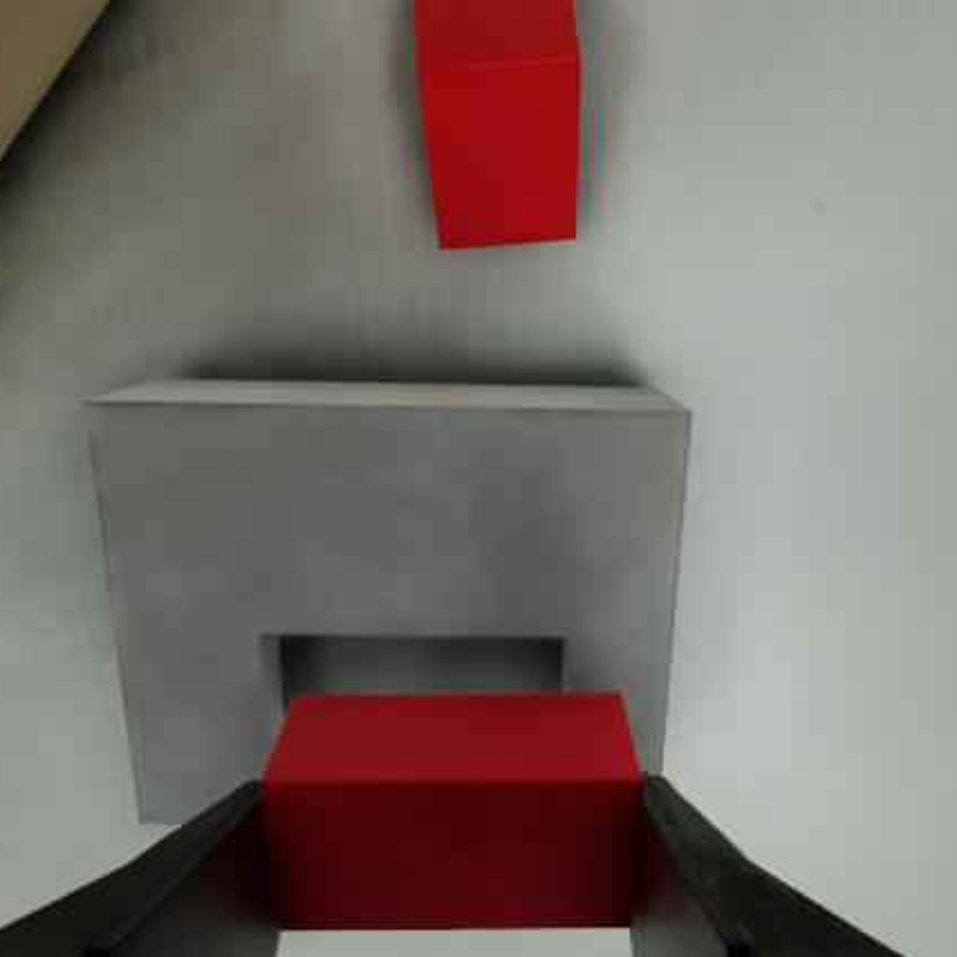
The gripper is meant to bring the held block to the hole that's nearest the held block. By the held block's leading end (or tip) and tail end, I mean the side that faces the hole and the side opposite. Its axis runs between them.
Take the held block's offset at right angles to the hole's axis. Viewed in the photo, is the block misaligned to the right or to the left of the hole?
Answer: Right
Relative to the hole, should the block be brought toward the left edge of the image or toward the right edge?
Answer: It should be brought toward the left edge.
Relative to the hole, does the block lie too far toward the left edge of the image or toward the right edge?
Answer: It lies too far toward the right edge.
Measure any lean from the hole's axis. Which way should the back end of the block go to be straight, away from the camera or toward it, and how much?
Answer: Toward the camera, 5.0 degrees.
